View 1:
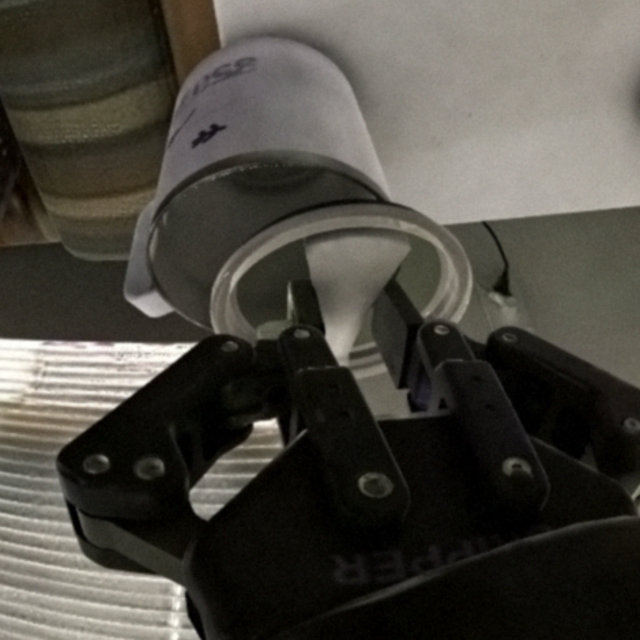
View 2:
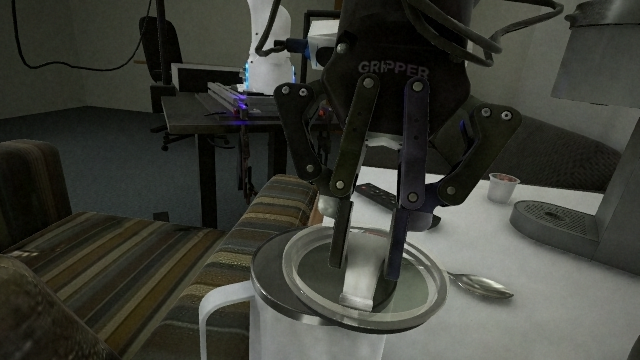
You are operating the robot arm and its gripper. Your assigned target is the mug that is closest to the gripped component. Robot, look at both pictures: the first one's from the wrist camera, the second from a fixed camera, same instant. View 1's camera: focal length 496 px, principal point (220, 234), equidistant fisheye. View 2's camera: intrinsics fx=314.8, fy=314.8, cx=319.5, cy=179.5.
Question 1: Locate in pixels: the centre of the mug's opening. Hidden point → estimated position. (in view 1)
(275, 268)
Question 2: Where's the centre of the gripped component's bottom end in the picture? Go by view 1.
(340, 291)
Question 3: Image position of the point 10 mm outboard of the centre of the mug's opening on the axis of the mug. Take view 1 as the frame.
(276, 291)
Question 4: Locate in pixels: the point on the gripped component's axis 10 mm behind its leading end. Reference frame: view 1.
(343, 313)
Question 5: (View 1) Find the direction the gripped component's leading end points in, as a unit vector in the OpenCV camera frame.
[0.03, -0.69, 0.73]
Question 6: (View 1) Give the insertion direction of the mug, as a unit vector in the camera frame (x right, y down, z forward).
[0.04, -0.70, 0.71]
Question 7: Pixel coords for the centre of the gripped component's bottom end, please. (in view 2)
(361, 275)
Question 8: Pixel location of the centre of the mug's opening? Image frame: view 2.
(324, 261)
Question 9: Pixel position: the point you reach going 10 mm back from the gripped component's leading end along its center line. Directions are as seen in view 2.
(364, 260)
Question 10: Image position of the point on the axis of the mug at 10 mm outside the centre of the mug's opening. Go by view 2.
(326, 247)
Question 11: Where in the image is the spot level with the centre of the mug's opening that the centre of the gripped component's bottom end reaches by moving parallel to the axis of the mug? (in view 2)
(361, 279)
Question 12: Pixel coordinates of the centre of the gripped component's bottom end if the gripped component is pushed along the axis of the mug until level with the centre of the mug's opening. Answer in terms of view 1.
(339, 285)
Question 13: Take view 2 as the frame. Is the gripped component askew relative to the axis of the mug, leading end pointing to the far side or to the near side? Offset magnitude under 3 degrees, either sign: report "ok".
ok
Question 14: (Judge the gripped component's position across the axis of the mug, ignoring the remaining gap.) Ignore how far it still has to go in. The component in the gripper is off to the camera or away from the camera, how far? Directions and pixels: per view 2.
To the camera, 11.0 mm.
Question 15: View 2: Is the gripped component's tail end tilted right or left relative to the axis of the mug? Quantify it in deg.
0 degrees
